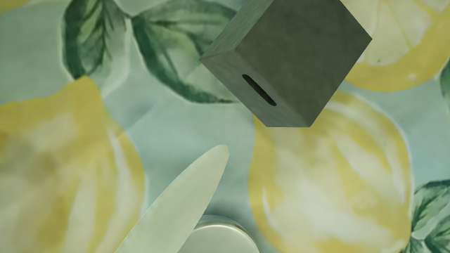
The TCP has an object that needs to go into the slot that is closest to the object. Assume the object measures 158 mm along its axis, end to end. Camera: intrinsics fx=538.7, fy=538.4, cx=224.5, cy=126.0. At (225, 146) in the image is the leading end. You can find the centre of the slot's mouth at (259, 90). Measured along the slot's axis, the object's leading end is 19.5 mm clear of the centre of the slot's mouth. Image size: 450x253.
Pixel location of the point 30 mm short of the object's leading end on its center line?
(158, 236)
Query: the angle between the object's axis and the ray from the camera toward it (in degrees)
63 deg
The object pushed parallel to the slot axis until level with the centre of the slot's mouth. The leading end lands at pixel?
(267, 91)
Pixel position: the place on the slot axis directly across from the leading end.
(218, 144)
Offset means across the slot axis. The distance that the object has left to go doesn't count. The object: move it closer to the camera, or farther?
Farther
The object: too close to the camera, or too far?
Too close
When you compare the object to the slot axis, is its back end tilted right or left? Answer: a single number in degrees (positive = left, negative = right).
0
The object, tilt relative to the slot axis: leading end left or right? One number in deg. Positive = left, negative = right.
0
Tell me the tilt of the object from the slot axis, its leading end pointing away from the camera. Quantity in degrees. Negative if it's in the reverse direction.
+12
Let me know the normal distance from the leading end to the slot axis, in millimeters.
3.6 mm
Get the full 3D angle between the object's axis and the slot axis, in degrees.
12 deg
